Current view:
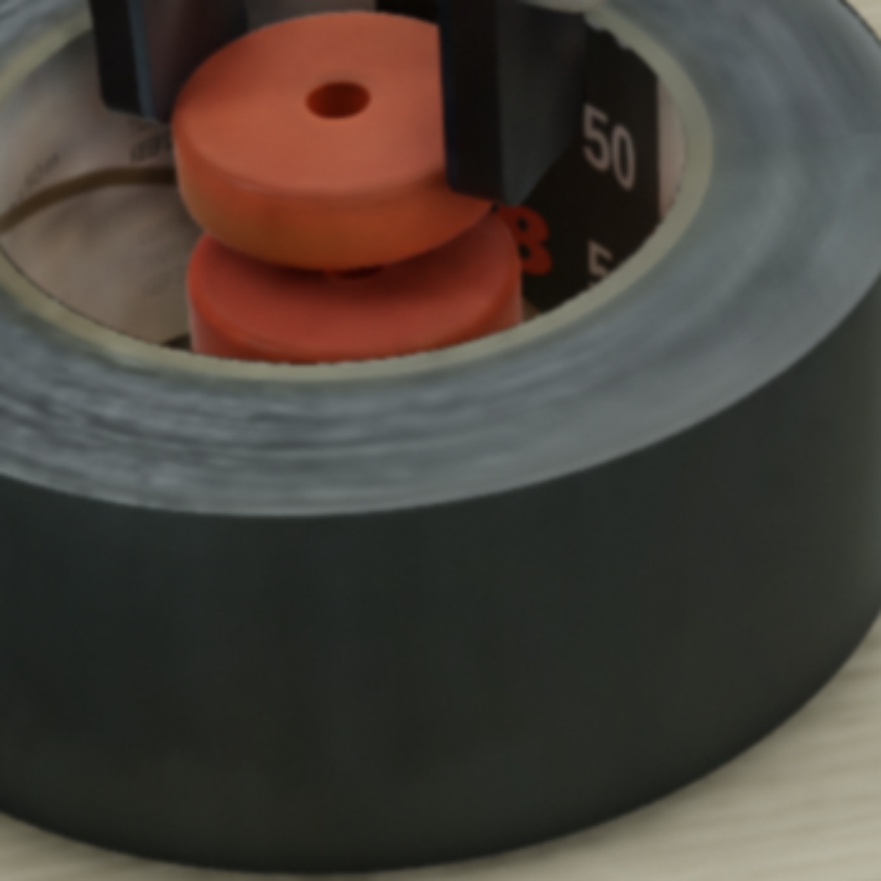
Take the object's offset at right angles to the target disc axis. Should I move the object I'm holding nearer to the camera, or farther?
I should move it nearer.
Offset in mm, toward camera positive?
-10 mm
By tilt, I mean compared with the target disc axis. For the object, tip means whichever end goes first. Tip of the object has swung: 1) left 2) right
2
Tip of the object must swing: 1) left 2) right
1
